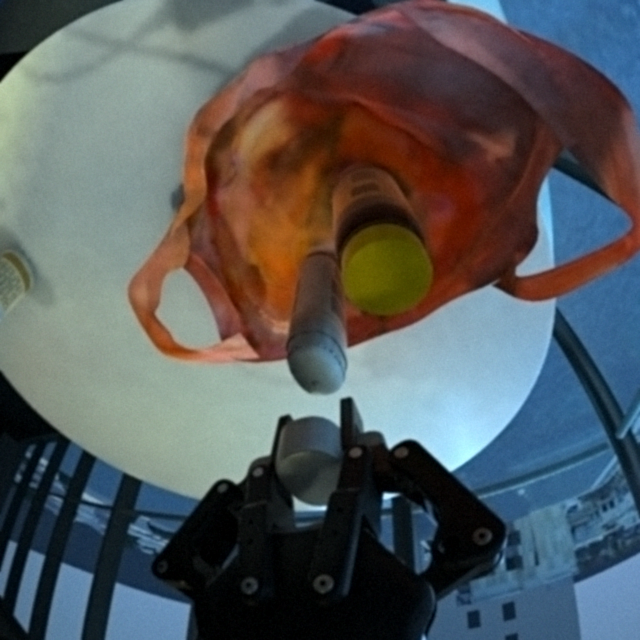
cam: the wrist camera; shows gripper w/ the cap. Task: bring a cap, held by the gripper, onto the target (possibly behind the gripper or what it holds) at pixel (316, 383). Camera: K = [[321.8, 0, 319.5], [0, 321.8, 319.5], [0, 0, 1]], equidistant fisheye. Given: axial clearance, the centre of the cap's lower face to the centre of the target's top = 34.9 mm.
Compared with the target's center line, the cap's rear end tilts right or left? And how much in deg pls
0°

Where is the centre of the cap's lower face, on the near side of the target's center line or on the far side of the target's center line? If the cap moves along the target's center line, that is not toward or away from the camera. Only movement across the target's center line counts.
Far side

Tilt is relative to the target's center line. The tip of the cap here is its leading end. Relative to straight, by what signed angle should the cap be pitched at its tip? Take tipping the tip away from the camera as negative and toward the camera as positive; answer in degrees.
+17°
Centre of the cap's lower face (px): (317,449)
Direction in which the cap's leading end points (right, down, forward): [0.02, -0.40, 0.92]
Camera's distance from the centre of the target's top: 17.4 cm
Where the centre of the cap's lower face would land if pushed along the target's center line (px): (320,393)
